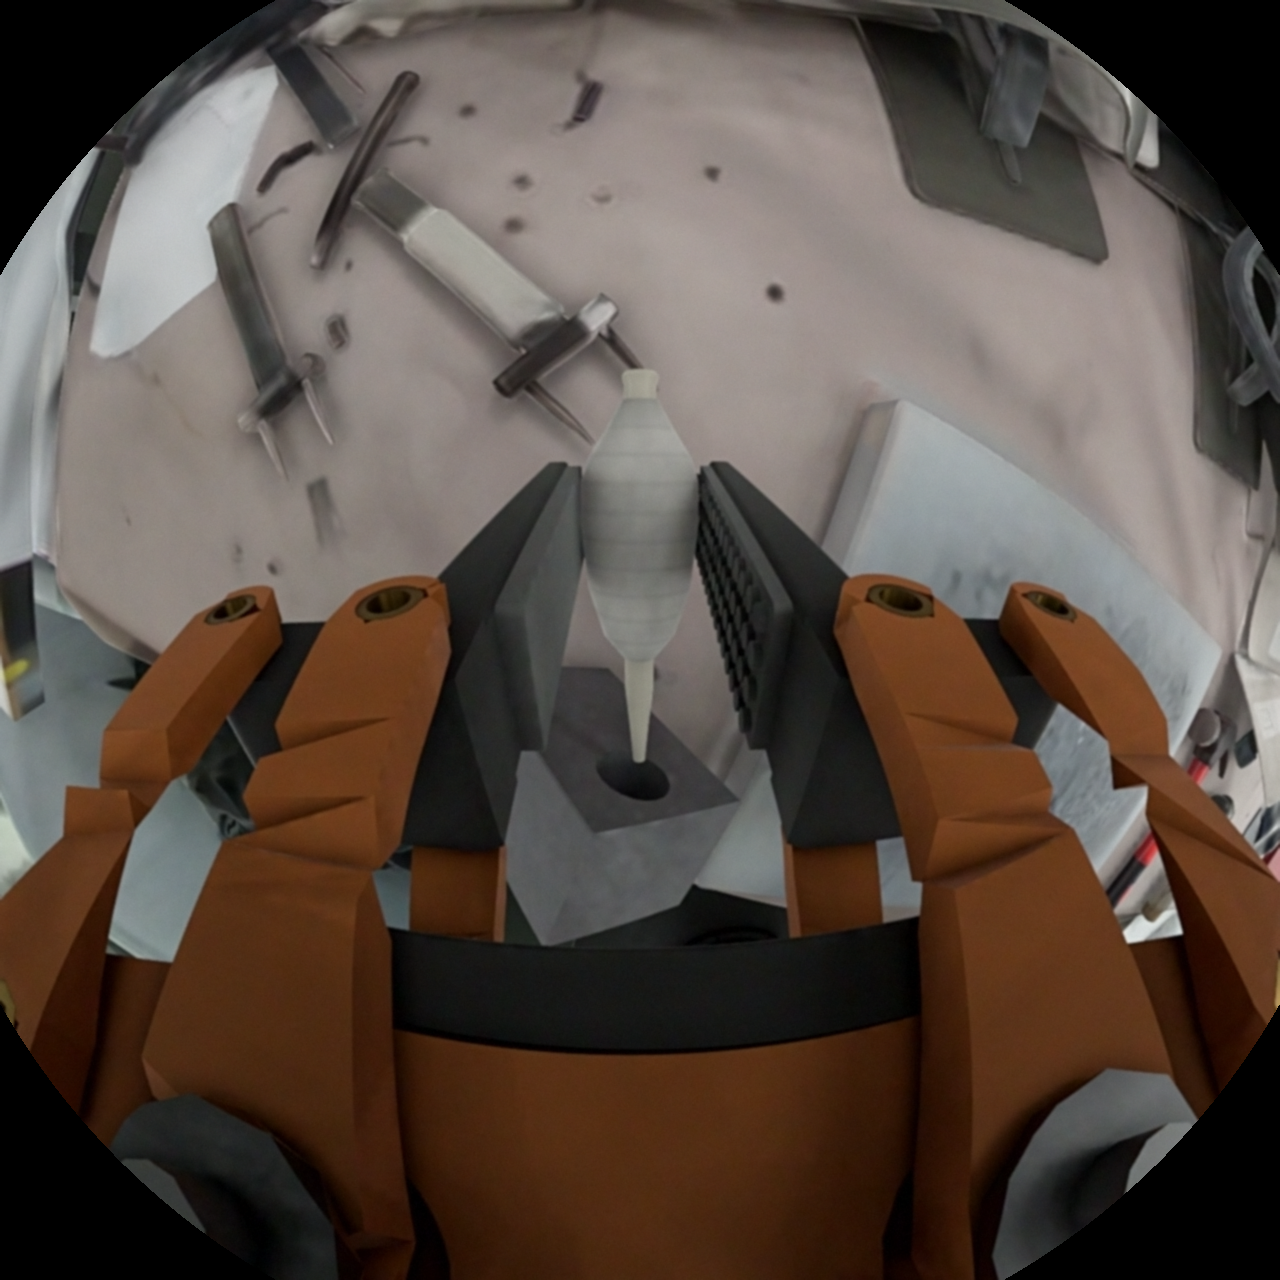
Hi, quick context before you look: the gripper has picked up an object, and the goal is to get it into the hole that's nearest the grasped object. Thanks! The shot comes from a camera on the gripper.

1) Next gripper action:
Swing the object's tail end 19° to the right and 5° further from the camera, pivoting on its leading end. Then push it straight in.
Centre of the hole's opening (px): [633, 774]
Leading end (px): [639, 759]
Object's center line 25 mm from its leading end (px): [639, 668]
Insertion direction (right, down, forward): [-0.34, 0.88, 0.33]
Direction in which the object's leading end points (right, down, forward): [0.00, 0.93, 0.36]
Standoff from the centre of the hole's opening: 4.4 mm
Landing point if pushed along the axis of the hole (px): [633, 772]
